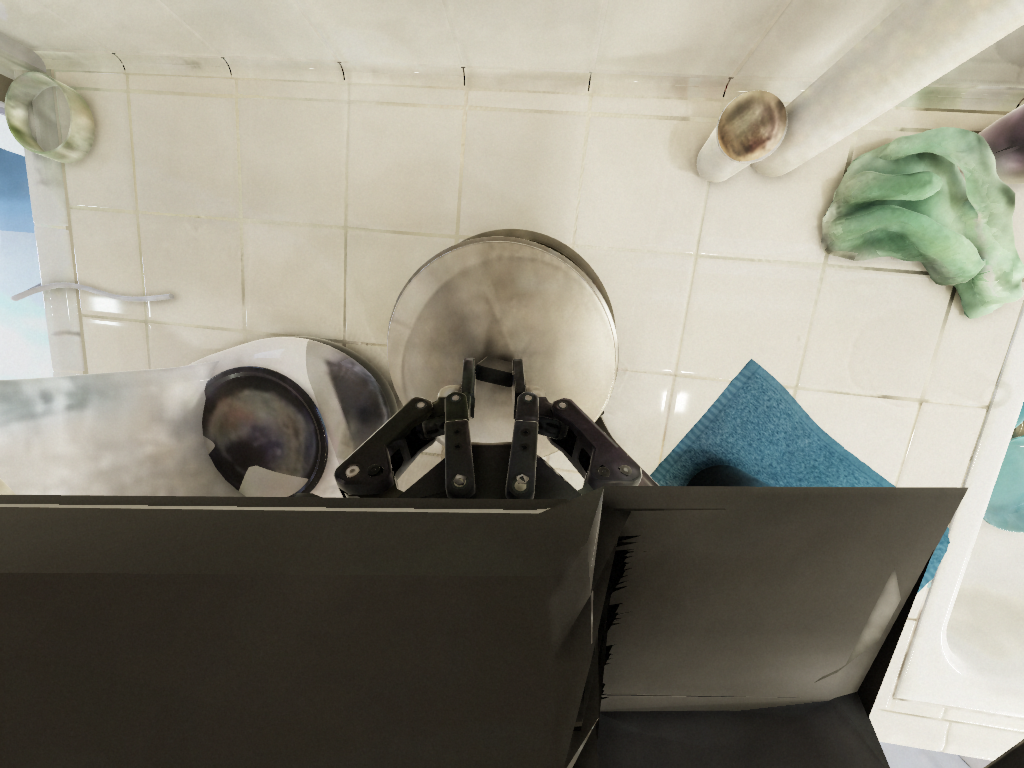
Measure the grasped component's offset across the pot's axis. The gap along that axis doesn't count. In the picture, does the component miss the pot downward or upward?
It misses downward in the picture.
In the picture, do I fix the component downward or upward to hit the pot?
Fix it upward in the picture.
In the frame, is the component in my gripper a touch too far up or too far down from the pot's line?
down
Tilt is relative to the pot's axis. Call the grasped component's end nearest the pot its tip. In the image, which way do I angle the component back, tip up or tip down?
Tip down
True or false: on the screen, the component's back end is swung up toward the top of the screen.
False
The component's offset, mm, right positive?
-3.9 mm
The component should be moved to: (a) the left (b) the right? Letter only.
b
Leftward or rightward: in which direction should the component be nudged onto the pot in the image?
Rightward
